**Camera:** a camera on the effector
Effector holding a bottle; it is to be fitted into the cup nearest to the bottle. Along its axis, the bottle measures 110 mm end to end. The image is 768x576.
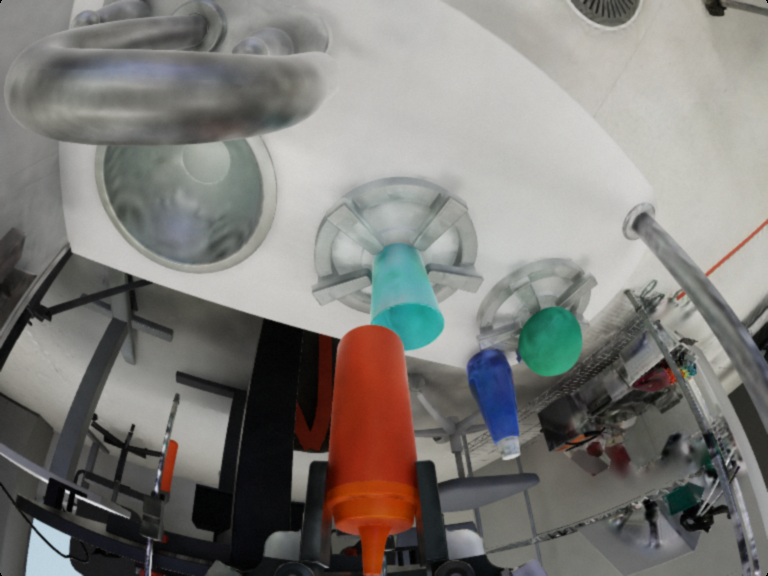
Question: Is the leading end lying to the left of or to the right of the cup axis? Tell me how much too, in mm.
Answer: Left, 22.2 mm
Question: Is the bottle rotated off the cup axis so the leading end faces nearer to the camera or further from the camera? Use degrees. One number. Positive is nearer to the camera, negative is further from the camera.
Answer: -14
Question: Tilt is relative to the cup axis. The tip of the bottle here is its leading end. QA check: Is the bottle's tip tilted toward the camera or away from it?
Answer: The tip is tilted 14° away from the camera.
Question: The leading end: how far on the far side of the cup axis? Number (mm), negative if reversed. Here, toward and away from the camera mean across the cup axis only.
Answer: -22.8
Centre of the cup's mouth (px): (407, 329)
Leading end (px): (370, 350)
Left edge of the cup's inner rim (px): (371, 332)
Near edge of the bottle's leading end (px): (366, 323)
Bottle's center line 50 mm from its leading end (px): (374, 426)
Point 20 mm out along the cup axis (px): (410, 354)
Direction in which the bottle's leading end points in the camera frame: [-0.07, -0.48, 0.87]
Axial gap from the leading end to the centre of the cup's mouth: 30.4 mm
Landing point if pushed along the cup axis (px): (368, 308)
